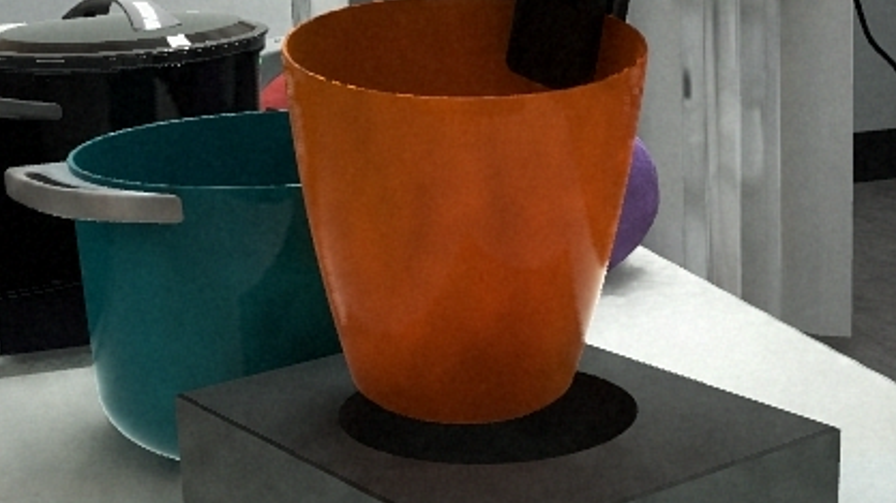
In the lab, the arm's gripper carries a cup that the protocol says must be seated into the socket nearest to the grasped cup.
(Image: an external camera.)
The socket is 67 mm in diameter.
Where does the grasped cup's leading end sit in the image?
[462, 372]
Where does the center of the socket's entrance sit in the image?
[487, 409]
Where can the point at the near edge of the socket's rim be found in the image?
[489, 464]
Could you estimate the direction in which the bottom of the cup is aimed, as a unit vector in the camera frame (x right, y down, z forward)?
[0.01, 0.90, 0.44]
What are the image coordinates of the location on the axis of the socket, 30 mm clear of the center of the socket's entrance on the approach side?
[483, 280]
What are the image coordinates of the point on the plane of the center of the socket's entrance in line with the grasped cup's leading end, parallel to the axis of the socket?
[462, 391]
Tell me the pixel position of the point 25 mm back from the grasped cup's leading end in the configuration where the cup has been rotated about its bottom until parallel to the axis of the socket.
[459, 268]
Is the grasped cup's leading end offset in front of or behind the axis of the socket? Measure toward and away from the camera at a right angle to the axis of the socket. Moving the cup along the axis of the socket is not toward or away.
Behind
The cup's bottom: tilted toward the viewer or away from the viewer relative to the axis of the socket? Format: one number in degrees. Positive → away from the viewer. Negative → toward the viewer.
+8.9
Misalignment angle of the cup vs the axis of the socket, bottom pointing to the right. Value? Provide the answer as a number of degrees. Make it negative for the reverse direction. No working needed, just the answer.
-1.8
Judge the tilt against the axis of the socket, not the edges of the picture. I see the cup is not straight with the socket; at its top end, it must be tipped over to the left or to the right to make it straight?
It must be tipped to the left.
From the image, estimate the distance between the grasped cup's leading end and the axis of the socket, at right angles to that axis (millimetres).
14.1 mm
